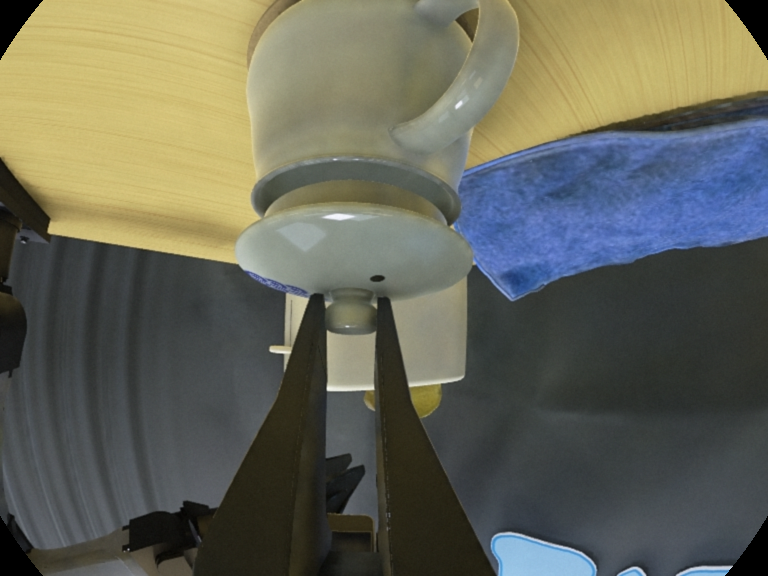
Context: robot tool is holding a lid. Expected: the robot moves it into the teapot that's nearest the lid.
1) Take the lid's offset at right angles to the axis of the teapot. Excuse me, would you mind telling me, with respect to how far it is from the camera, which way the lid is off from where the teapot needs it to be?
Too near the camera
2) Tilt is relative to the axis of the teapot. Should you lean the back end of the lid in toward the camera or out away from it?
away
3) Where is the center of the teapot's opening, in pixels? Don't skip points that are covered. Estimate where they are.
[355, 214]
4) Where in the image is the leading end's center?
[355, 232]
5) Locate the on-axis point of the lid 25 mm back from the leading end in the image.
[351, 320]
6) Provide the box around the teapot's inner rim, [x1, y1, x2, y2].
[257, 163, 455, 243]
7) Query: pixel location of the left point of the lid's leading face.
[266, 230]
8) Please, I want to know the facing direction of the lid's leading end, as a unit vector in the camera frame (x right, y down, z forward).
[0.01, -0.95, 0.30]
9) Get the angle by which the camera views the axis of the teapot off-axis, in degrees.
68°
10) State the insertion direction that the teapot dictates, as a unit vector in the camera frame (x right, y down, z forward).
[0.03, -0.99, 0.15]
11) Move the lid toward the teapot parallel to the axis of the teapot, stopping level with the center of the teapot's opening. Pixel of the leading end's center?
[356, 211]
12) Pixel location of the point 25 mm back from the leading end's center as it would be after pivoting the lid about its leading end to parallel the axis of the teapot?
[351, 322]
